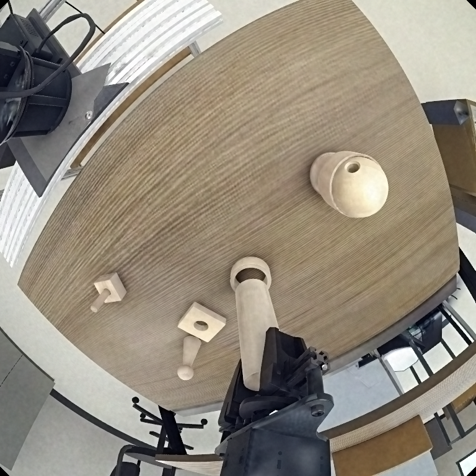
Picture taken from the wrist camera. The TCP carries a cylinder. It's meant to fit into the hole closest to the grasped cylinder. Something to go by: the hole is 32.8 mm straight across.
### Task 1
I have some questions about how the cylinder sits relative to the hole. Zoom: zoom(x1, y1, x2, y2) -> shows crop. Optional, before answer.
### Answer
zoom(150, 200, 320, 370)
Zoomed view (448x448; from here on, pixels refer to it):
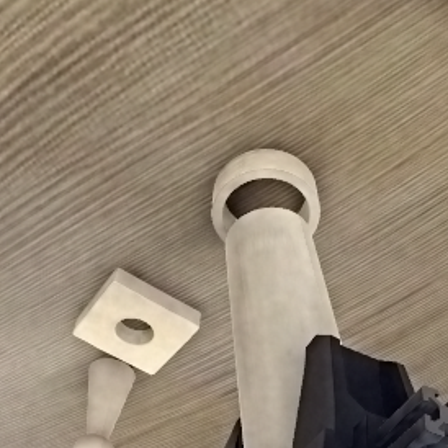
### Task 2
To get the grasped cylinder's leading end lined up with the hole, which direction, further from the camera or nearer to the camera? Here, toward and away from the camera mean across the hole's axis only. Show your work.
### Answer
Leading end at [268, 240], hole at [265, 216]
Gap along the axis ≈ 23.2 mm
Pushed straight in, it lands at [266, 203]
Its miss has a component of 12.5 px nearer to the camera
Scale that way ≈ 2.21 px/mm
Offset = 12.5 / 2.21 = 5.7 mm
=> further
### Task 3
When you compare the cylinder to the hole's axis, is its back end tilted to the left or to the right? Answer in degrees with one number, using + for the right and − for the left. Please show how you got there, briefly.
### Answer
Leading end at [268, 240]
50 mm back along its center line: [288, 353]
If it were straight, that would be at [272, 348]
The difference has a component of 15.8 px to the right
At about 3.67 px/mm, that's 15.8 / 3.67 = 4.3 mm
Its back end leans asin(4.3 / 50) = 5° that way, so its leading end points to the left
=> 5
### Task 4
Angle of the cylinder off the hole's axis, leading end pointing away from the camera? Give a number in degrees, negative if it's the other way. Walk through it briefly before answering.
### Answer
If it were straight, the cylinder would be seen about 37° from end-on
It's seen about 40° from end-on
Its back end leans 40 - 37 = 3° further from the camera, so its leading end points nearer to the camera
=> -3
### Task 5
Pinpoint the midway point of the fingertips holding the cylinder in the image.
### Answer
[308, 398]
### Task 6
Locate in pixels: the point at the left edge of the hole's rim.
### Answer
[222, 218]
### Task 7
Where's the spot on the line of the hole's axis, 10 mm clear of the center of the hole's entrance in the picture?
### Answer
[266, 231]
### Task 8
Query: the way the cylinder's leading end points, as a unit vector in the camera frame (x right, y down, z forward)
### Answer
[-0.07, -0.44, 0.90]
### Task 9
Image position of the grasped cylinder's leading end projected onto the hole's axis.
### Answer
[267, 253]
